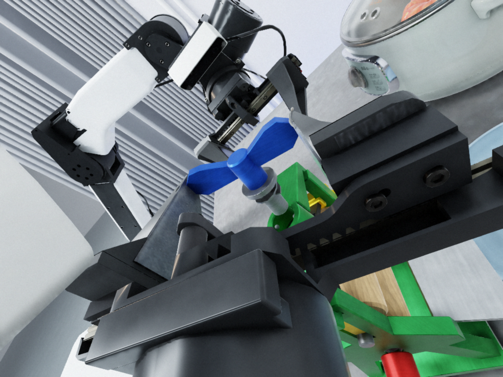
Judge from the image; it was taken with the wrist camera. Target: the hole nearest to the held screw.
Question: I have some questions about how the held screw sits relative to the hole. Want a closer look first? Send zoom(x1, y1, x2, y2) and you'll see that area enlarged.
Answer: zoom(230, 160, 340, 270)
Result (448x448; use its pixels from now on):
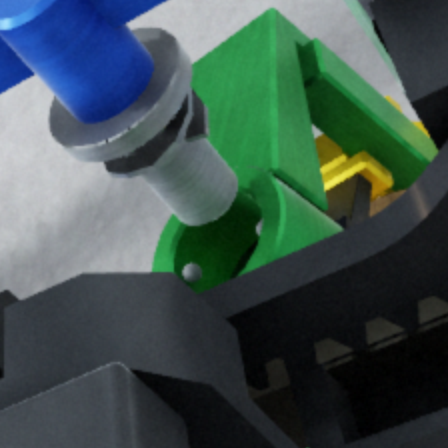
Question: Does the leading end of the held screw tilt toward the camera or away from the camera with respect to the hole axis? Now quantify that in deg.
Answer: away, 5°
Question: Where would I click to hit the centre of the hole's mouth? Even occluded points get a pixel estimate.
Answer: [213, 241]
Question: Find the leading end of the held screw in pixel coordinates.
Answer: [210, 200]
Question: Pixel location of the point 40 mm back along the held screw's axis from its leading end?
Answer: [76, 43]
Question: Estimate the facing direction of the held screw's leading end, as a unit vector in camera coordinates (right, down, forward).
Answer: [0.56, 0.62, 0.55]
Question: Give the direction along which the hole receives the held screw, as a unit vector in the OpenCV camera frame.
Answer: [0.72, 0.51, 0.48]
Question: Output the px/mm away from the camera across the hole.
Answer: 3.7
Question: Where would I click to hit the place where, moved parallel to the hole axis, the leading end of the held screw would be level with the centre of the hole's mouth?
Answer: [232, 216]
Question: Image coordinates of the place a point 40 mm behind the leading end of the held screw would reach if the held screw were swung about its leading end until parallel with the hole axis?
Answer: [34, 75]
